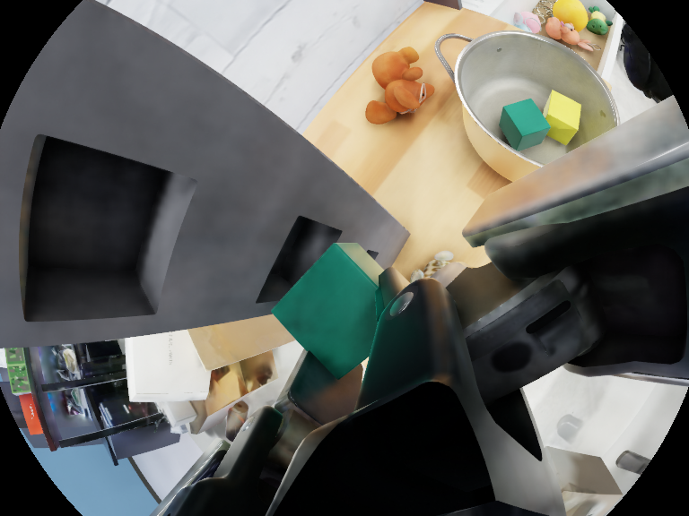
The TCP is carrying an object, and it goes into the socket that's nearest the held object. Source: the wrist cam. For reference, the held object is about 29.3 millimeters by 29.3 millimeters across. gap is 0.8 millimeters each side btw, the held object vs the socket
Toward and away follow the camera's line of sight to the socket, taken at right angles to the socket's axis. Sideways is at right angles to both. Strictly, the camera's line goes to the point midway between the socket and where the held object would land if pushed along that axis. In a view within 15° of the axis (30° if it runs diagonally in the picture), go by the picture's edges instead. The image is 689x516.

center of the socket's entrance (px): (303, 263)
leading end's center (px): (317, 273)
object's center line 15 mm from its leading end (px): (348, 305)
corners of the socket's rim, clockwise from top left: (298, 214), (342, 231), (306, 296), (254, 303)
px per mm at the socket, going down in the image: 2.9
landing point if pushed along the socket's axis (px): (303, 262)
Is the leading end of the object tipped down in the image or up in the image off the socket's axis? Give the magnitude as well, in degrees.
11 degrees up
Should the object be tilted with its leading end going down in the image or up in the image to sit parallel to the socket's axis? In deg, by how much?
11 degrees down
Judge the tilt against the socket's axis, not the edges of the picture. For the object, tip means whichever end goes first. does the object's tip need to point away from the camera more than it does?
yes
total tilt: 18 degrees
